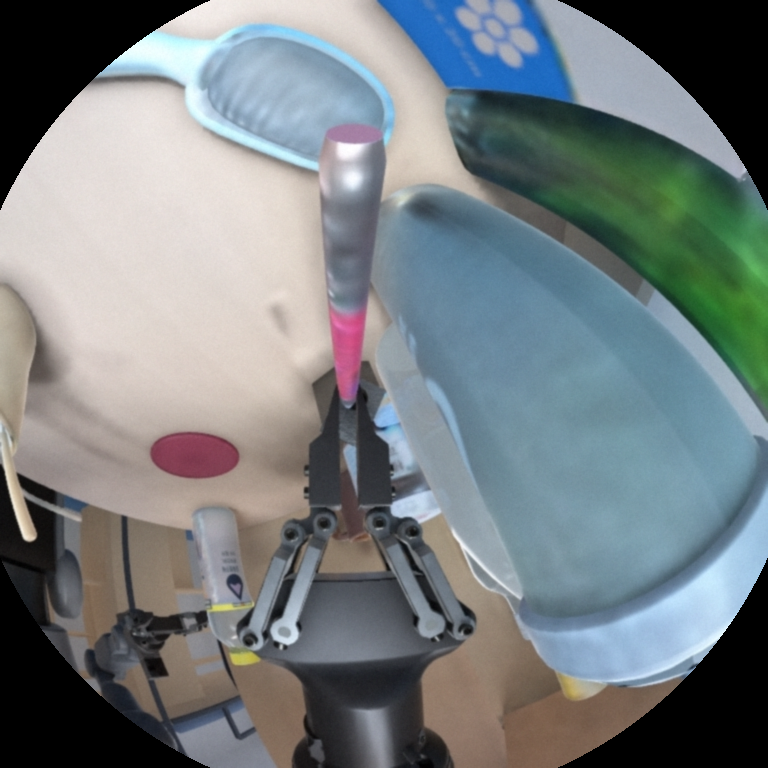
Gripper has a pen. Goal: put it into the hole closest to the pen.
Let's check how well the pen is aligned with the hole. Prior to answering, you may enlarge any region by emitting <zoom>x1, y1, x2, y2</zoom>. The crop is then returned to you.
<zoom>290, 360, 390, 460</zoom>
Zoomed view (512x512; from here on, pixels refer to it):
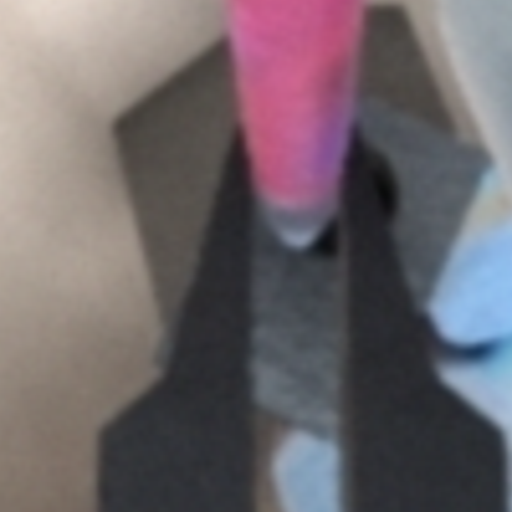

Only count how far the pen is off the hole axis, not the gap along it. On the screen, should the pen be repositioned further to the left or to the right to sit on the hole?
It should be repositioned further to the right.

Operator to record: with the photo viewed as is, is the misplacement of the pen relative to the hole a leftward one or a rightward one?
Leftward

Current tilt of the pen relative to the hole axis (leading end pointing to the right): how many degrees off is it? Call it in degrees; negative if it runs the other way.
-0.9

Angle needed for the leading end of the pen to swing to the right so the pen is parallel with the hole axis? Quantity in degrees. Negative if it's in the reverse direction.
0.9

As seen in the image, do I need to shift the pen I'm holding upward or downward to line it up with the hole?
upward

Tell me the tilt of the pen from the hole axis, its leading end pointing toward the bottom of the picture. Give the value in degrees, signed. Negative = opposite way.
9.5

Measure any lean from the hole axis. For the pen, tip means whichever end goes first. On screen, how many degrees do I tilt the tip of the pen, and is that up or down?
9.5°, up

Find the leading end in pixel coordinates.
x=298, y=228

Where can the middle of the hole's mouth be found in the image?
x=338, y=195

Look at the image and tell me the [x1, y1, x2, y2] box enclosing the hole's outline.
[278, 135, 399, 256]

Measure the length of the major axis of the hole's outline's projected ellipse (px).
122

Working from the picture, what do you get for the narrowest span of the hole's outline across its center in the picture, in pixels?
120

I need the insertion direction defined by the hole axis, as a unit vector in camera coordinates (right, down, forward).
[-0.10, 0.14, 0.99]

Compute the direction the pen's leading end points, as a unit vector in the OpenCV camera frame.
[-0.11, 0.30, 0.95]

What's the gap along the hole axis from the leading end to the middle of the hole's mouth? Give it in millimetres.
Hard to tell from nearly end-on: roughly 0 to 5 mm. A side view would help.

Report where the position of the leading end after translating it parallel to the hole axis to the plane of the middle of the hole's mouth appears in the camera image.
x=299, y=229

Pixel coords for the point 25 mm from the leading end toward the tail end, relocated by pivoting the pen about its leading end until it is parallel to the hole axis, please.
x=293, y=211

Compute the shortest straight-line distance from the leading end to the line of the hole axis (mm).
6.3
